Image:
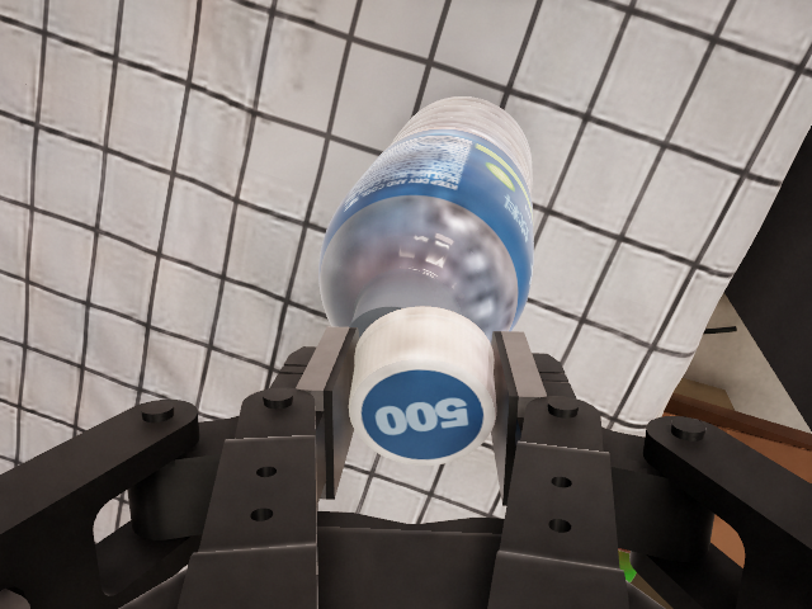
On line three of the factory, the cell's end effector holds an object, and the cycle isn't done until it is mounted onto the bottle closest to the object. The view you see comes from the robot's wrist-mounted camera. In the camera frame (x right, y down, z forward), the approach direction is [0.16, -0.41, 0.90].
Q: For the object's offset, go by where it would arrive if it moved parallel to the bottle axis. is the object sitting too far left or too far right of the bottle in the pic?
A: too far right
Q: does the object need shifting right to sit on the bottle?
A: no
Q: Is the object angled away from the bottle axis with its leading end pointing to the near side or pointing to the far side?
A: Near side
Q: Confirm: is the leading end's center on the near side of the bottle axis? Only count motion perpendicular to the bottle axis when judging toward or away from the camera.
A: Yes
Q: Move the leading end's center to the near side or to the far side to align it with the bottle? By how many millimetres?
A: Far side, 3.8 mm
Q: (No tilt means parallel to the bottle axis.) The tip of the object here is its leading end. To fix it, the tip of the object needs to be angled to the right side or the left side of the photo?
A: It needs to be angled to the right side.
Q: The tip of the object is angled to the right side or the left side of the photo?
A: It is angled to the left side.
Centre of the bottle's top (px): [394, 355]
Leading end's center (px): [424, 363]
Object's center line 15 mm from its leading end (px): [422, 409]
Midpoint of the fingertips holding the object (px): [423, 380]
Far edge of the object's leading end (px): [406, 412]
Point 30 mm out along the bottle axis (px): [368, 428]
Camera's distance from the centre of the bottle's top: 16.4 cm
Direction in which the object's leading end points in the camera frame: [0.04, -0.56, 0.82]
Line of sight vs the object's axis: 39 degrees
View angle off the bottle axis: 30 degrees
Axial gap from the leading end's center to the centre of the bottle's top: 6.1 mm
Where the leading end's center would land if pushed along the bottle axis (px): [427, 350]
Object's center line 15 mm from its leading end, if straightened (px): [414, 399]
